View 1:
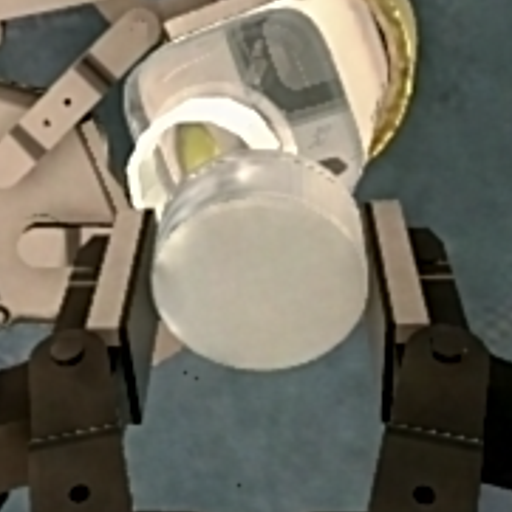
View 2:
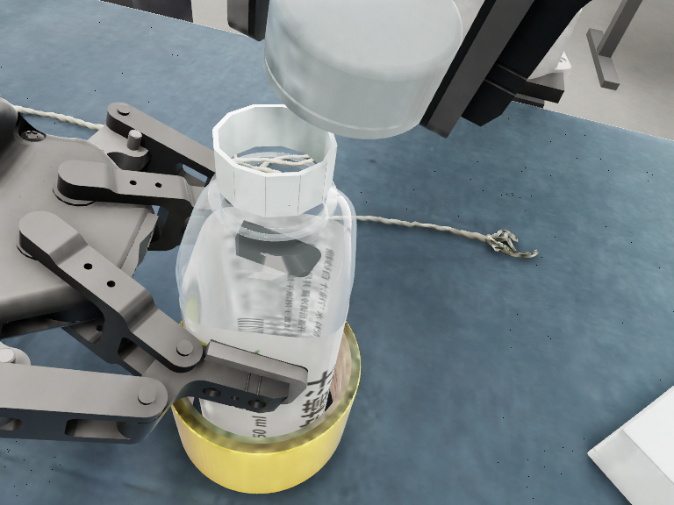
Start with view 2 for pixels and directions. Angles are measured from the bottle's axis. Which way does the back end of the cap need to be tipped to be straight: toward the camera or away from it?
The back end needs to be tipped away from the camera.
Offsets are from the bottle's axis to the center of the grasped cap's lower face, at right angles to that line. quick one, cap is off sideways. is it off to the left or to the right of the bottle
to the right
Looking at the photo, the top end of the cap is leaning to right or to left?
right
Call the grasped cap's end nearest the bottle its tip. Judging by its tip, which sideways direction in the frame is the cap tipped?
Left
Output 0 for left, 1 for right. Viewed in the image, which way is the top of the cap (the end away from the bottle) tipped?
1
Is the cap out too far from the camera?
No
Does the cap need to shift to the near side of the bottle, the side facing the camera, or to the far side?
far
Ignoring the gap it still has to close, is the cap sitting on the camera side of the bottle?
Yes
